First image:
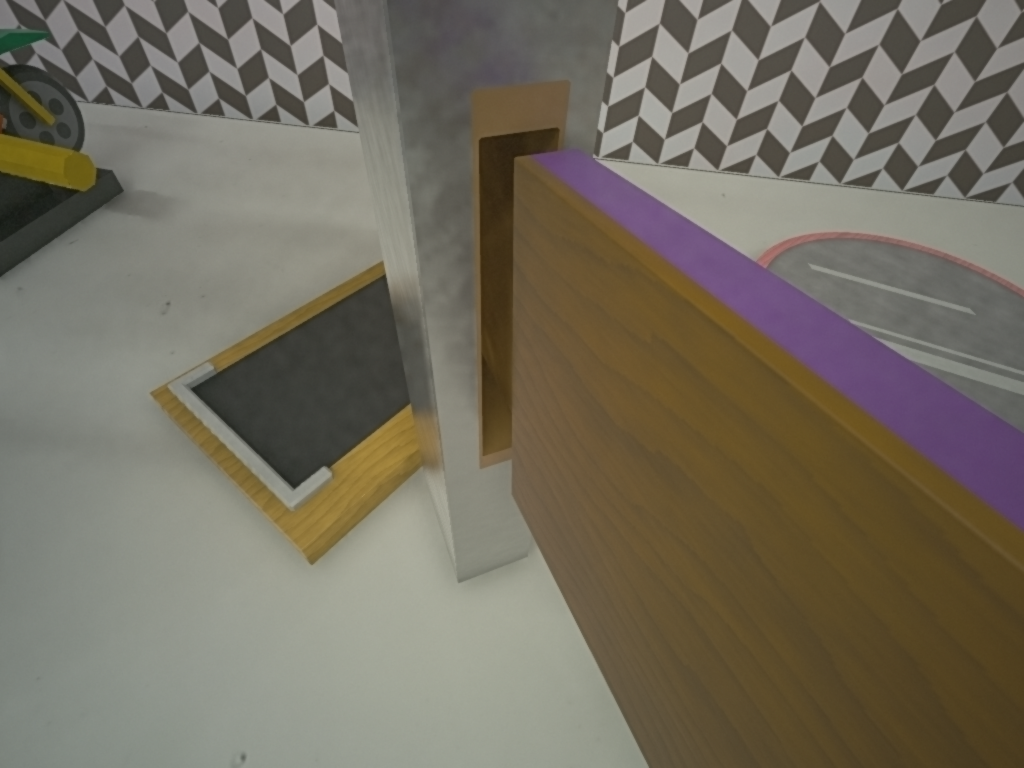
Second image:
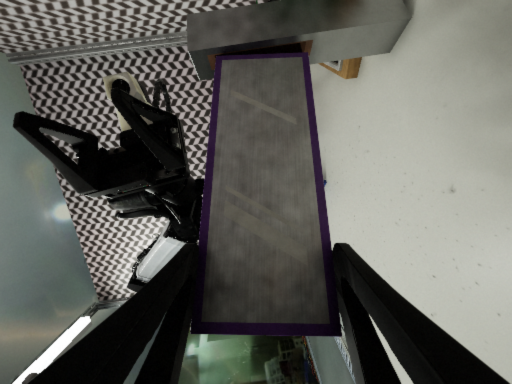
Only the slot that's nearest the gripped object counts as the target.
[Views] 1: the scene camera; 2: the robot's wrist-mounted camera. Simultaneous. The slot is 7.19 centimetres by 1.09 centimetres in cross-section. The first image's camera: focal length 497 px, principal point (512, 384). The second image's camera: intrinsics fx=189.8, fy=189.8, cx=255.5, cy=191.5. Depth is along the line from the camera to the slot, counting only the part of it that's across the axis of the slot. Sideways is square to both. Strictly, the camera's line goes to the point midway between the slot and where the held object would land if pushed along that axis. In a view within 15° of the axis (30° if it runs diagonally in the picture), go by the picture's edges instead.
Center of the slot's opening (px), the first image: (510, 339)
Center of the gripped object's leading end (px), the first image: (535, 365)
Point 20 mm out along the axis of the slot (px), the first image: (557, 425)
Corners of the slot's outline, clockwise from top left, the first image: (478, 137), (560, 126), (526, 442), (482, 456)
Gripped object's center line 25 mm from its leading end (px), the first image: (612, 474)
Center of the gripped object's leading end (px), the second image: (261, 59)
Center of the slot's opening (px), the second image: (260, 55)
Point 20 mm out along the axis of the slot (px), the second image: (263, 74)
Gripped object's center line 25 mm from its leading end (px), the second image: (262, 84)
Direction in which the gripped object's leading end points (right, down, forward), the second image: [0.00, -0.95, 0.32]
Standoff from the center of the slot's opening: 7.1 mm
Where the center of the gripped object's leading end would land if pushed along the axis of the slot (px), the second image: (260, 53)
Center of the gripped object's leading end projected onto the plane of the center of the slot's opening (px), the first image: (519, 338)
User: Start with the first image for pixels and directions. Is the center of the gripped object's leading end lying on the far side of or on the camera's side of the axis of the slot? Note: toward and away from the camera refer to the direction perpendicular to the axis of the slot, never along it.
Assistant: Far side
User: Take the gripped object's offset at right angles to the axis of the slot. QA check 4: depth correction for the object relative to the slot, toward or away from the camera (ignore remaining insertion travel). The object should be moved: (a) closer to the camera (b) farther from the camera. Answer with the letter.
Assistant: a
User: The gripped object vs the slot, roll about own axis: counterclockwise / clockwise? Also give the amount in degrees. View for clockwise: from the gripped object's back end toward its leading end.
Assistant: 1° clockwise
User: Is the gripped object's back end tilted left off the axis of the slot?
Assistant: No
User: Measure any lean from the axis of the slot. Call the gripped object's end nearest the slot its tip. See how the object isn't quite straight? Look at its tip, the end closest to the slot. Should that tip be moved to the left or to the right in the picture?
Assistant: Right
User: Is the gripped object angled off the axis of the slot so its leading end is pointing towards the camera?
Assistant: No
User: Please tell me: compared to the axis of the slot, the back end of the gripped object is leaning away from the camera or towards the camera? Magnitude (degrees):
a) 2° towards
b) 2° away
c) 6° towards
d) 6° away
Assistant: c
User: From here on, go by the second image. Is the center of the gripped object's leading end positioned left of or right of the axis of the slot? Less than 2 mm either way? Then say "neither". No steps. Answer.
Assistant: neither
